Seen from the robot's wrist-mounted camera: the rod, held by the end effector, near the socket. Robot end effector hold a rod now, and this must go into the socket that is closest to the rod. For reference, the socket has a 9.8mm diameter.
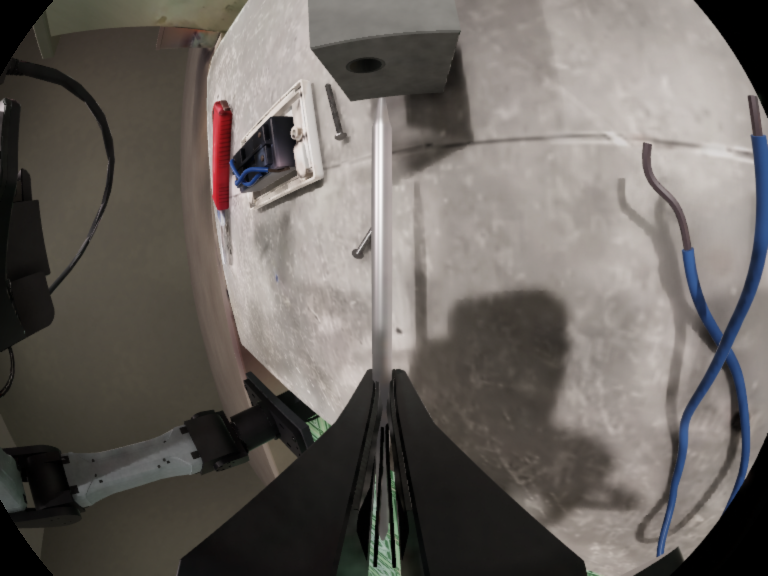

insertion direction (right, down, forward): [-0.10, -0.95, -0.29]
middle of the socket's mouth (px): [365, 65]
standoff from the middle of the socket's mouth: 12.2 mm
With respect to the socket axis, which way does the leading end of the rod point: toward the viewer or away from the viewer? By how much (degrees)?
away, 10 degrees
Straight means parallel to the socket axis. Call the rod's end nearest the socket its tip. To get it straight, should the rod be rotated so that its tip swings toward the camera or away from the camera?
Toward the camera
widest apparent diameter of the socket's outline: 33 px
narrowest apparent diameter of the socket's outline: 13 px
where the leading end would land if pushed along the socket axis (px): [377, 64]
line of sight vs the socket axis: 65 degrees
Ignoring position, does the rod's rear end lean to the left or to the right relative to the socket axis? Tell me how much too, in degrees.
left, 5 degrees
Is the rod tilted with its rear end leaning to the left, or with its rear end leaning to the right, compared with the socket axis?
left
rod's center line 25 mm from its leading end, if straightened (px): [389, 178]
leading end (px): [381, 99]
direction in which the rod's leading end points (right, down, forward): [0.00, -0.99, -0.13]
